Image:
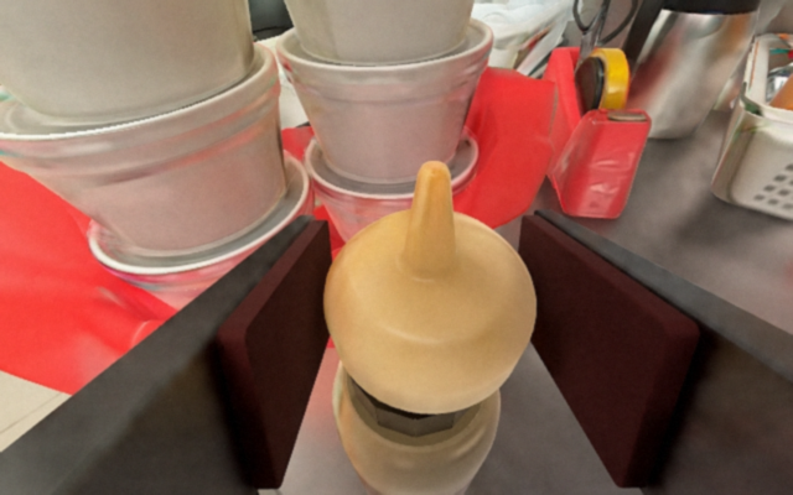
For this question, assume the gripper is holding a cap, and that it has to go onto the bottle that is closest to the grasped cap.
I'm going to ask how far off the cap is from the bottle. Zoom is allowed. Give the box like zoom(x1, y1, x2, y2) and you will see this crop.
zoom(190, 35, 650, 495)
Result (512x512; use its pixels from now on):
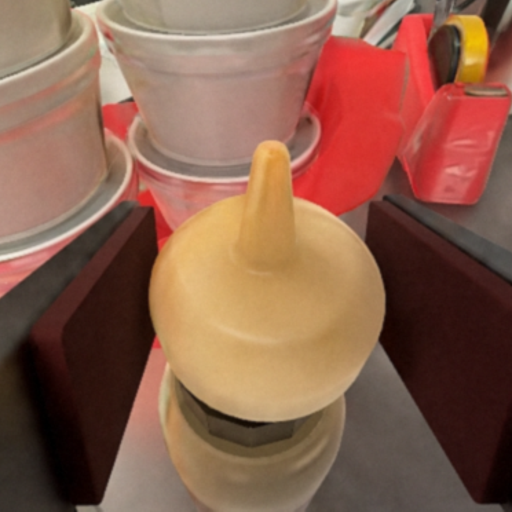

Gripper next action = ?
Tilt the cap's tail end 4° away from the camera, pivoting on its leading end. Shift the cap 2.3 mm left. Then guide it straight on.

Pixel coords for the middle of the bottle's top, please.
(251,344)

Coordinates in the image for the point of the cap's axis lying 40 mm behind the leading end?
(271,153)

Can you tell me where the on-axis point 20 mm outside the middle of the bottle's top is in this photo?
(251,293)

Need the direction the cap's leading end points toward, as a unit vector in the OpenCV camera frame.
[0.04, 0.65, 0.75]

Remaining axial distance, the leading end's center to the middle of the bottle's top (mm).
14.0 mm

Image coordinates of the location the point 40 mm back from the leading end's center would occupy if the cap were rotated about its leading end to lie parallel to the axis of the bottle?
(269,141)

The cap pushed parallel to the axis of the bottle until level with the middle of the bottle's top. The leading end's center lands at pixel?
(261,346)
